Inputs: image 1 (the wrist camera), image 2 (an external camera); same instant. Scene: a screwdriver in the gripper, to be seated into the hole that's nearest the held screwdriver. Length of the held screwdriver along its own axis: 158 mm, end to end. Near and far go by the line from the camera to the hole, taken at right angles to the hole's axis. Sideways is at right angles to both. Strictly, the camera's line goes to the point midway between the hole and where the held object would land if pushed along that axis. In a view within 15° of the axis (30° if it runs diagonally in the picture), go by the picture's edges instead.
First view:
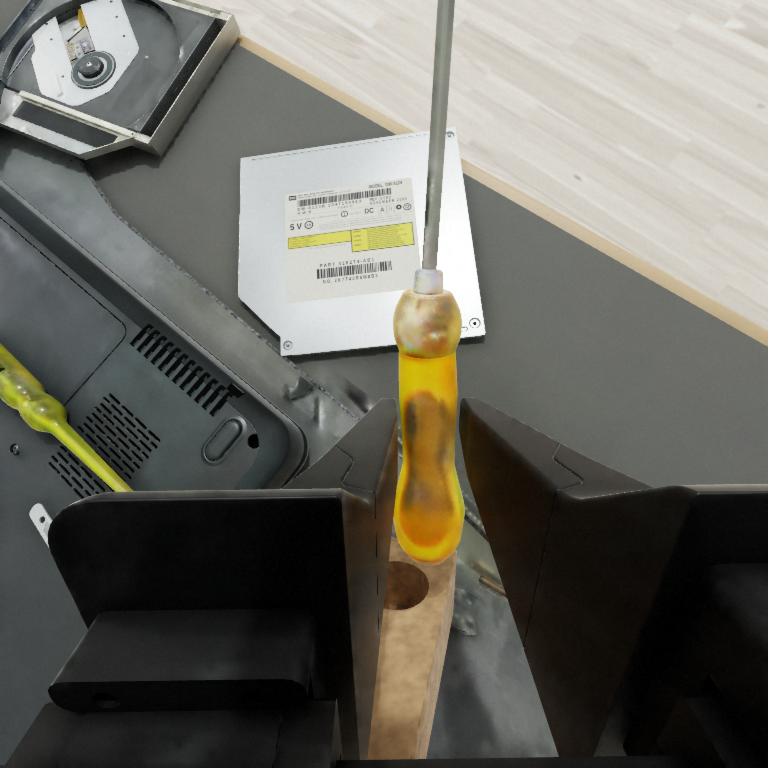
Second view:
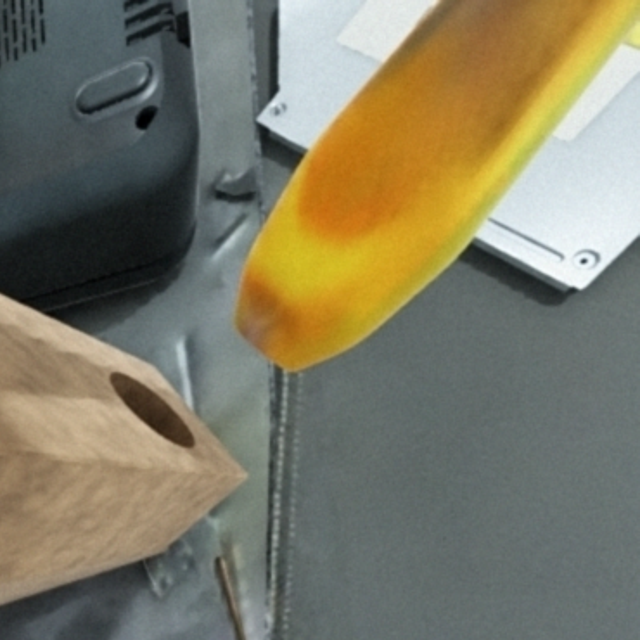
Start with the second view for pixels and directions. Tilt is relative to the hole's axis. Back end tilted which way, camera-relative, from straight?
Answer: Toward the camera.

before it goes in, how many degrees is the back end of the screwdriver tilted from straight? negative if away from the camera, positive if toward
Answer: +6°

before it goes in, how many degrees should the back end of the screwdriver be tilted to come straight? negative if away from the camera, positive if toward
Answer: -6°

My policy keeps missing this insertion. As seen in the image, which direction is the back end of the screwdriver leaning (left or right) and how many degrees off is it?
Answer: Left, 3 degrees

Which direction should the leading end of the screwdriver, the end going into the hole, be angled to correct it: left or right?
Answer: left

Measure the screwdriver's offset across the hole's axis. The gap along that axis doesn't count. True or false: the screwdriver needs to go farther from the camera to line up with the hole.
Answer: True

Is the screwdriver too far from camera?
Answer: No

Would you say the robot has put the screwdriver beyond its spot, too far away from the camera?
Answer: No

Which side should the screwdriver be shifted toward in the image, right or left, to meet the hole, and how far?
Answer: Left, 8 mm

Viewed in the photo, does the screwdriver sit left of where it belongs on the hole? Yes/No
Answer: No

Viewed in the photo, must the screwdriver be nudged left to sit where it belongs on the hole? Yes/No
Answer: Yes
